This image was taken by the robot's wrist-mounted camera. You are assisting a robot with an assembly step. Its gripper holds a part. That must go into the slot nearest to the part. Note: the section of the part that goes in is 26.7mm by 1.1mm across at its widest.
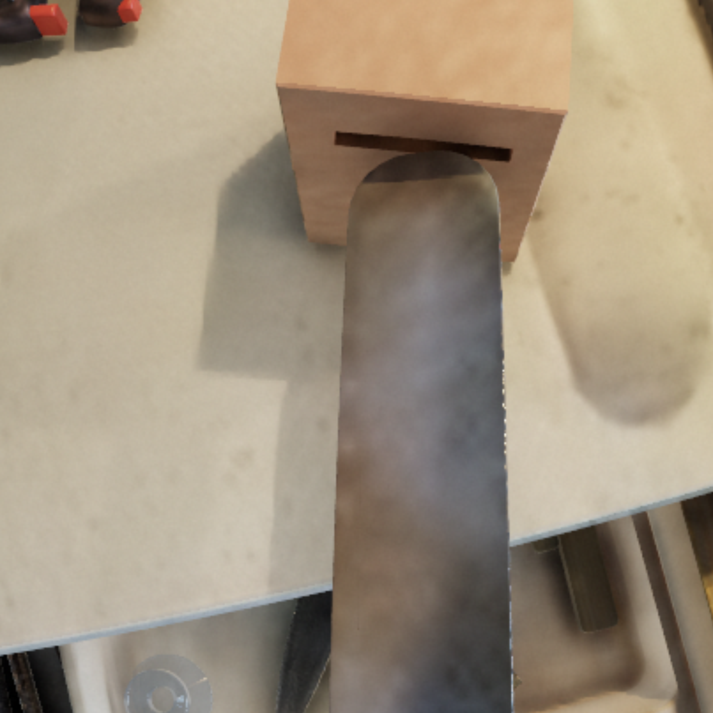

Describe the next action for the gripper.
Swing the part's back end 5° left and 8° away from the camera, pivoting on its leading end. Roll it 15° clockwise, as seen from its back end. Then guide it straight in.
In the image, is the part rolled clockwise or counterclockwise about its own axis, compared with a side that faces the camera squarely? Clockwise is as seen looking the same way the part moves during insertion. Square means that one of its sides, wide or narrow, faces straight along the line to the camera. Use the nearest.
Counterclockwise
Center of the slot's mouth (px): [422, 146]
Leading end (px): [422, 153]
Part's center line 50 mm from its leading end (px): [423, 428]
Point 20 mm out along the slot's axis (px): [411, 253]
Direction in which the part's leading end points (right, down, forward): [-0.02, -0.90, 0.43]
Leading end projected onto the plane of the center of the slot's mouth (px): [422, 145]
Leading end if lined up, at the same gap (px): [421, 154]
